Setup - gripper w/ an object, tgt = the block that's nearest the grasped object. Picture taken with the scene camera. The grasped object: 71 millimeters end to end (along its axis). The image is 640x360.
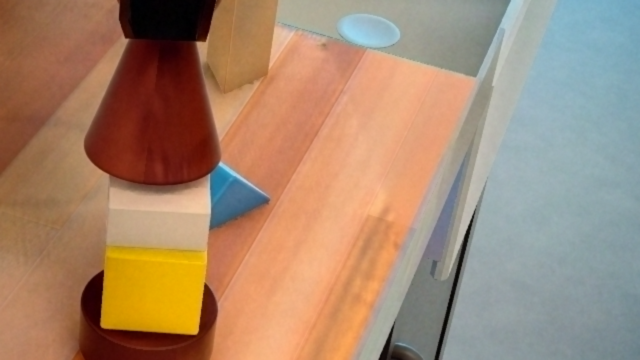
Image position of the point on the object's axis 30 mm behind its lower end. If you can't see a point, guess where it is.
[161, 58]

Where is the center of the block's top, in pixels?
[160, 179]

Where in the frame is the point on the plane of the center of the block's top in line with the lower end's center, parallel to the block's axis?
[152, 159]

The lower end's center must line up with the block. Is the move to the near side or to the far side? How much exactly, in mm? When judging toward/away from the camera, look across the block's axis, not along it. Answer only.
Near side, 9.3 mm

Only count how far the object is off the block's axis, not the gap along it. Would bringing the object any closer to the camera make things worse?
No

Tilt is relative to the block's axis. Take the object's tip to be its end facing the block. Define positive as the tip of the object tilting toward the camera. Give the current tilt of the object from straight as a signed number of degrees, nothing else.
6

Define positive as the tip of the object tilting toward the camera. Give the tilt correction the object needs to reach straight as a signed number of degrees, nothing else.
-6

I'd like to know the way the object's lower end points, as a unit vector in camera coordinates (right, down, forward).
[-0.13, 0.86, 0.50]

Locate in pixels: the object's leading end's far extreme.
[156, 119]

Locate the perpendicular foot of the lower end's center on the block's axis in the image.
[160, 172]

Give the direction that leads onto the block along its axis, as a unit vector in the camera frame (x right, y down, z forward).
[-0.14, 0.80, 0.58]

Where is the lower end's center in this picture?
[152, 152]

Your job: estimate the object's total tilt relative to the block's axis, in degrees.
6°
